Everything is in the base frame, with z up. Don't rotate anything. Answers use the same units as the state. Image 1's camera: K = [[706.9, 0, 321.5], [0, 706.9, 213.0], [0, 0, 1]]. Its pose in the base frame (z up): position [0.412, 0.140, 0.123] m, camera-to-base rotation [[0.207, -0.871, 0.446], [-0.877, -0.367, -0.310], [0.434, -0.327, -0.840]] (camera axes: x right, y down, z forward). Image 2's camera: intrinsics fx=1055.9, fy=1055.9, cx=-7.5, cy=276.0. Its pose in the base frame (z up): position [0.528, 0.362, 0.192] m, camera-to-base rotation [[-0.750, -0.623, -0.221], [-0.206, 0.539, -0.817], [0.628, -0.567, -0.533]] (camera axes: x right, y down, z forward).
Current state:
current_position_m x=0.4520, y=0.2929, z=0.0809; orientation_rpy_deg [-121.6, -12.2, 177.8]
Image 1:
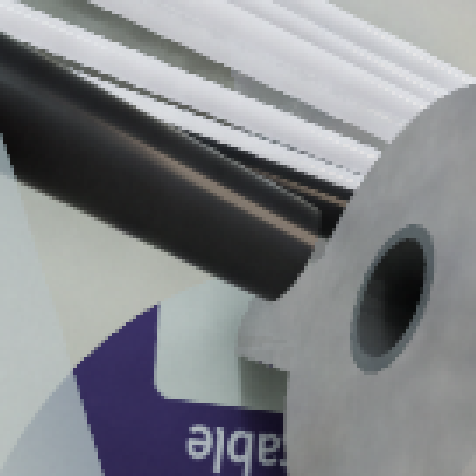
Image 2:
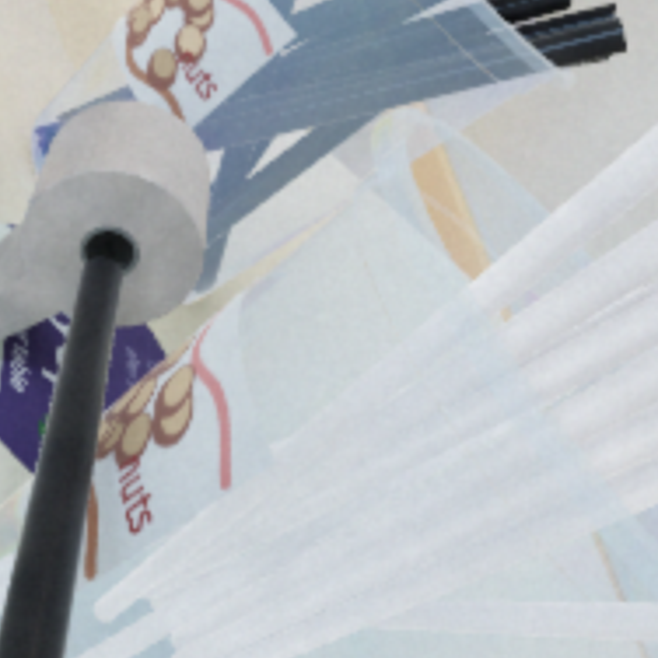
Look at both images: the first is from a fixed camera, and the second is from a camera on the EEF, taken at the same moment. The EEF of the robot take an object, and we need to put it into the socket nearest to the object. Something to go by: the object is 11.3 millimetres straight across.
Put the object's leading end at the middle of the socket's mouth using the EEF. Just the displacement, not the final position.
x=-0.0006, y=-0.0126, z=0.0003
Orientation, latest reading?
[-121.6, -12.2, 177.8]
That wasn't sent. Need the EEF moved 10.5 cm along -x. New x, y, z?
x=0.3470, y=0.2929, z=0.0809
